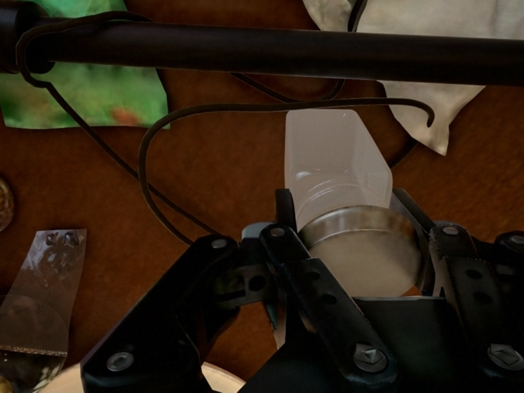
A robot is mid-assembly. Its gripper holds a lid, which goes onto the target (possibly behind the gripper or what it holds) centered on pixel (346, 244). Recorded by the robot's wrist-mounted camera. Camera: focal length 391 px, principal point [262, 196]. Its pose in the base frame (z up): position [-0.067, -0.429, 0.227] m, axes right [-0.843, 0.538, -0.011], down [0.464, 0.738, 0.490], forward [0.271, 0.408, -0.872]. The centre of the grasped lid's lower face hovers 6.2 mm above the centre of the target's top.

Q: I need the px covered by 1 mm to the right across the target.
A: 2.7
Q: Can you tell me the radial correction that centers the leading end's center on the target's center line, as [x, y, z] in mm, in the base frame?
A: [2.1, 1.3, 0.0]
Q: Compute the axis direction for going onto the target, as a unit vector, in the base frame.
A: [0.00, 0.00, -1.00]
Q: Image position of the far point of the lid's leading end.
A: [364, 285]
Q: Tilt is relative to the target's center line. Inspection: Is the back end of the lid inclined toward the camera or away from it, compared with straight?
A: The back end is inclined 11.2° away from the camera.
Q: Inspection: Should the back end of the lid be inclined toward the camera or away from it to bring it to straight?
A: The back end should be inclined 11.2° toward the camera.
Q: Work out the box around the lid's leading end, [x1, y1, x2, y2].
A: [290, 203, 417, 287]
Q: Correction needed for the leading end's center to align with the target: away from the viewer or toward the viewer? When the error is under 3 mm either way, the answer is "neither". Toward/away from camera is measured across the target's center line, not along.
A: neither
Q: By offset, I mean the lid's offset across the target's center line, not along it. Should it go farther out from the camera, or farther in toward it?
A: Farther out from the camera, 1.7 mm.
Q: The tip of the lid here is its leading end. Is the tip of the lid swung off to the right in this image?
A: Yes.
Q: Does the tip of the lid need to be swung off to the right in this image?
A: No.
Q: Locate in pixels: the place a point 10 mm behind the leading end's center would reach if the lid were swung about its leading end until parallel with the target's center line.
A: [358, 268]
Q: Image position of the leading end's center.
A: [352, 250]
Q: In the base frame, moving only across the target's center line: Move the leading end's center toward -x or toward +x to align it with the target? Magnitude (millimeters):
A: 2.1 mm +x
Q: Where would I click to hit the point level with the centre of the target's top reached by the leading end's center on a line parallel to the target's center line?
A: [349, 240]
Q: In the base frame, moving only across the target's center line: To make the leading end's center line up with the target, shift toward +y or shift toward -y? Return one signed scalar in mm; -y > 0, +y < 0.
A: -1.3
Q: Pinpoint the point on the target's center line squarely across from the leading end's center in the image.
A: [349, 255]
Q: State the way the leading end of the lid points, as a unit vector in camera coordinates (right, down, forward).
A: [0.01, -0.66, 0.75]
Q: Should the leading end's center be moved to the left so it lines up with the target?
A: yes
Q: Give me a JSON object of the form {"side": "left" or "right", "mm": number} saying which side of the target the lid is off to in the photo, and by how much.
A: {"side": "right", "mm": 1.7}
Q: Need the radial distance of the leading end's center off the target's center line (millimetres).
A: 2.4
